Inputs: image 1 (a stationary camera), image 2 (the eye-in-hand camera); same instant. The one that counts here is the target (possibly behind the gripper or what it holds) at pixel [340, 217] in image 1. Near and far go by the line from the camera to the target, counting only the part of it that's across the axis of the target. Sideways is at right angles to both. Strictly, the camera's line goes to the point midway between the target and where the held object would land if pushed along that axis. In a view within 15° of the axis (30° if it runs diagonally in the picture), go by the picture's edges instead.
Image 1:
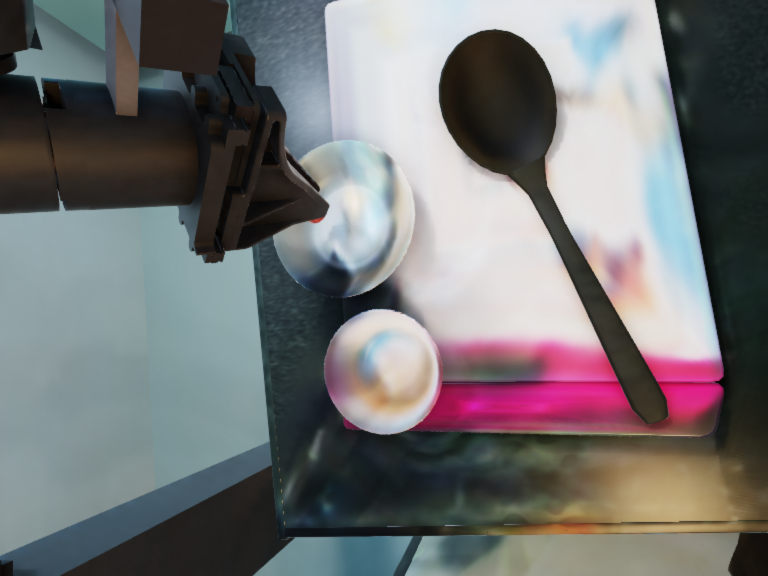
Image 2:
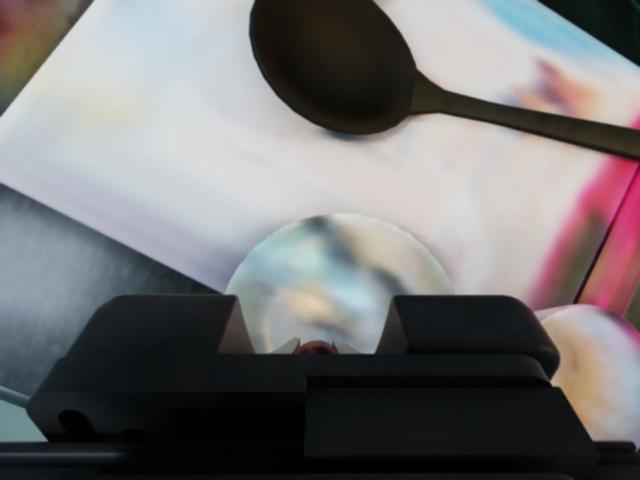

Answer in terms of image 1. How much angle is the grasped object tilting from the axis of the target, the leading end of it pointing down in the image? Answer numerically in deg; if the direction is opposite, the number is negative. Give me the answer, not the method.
-4
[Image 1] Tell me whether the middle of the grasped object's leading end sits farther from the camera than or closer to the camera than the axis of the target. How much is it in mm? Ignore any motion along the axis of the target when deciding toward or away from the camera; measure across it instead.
farther, 18.7 mm
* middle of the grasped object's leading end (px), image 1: [315, 209]
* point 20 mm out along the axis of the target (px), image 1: [328, 210]
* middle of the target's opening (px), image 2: [346, 332]
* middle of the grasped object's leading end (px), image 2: [315, 362]
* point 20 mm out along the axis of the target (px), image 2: [357, 342]
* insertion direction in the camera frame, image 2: [-0.15, 0.05, 0.99]
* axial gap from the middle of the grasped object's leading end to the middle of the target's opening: 3.1 mm
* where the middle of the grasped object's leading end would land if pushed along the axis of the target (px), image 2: [314, 360]
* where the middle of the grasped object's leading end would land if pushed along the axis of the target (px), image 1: [317, 210]
